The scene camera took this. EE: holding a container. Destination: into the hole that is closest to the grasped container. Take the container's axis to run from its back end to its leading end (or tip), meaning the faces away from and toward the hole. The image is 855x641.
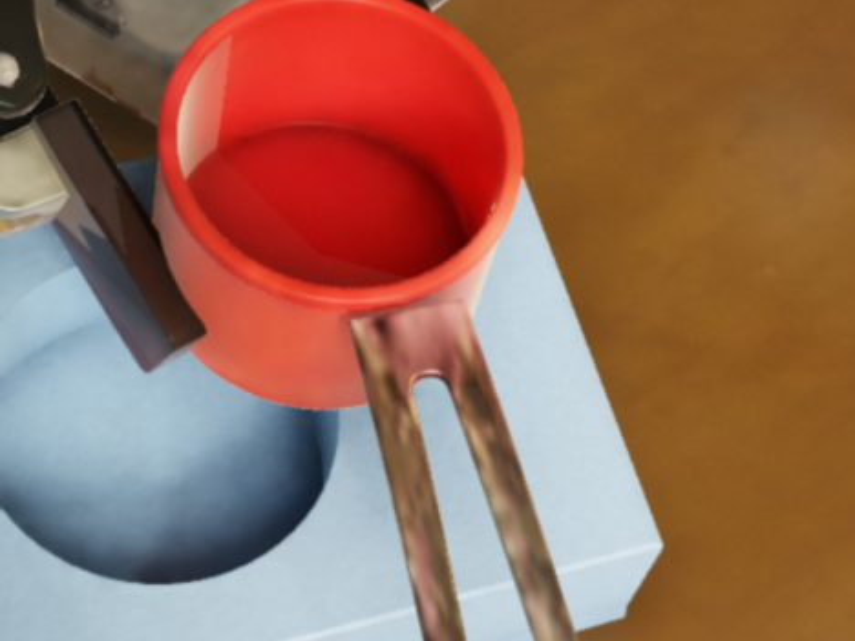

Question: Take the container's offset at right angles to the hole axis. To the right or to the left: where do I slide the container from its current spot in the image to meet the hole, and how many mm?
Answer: To the left, 19.2 mm

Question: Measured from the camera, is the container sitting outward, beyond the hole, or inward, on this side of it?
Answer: Outward

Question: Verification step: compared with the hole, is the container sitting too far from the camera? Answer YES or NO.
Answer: YES

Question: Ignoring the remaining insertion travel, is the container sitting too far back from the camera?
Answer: Yes.
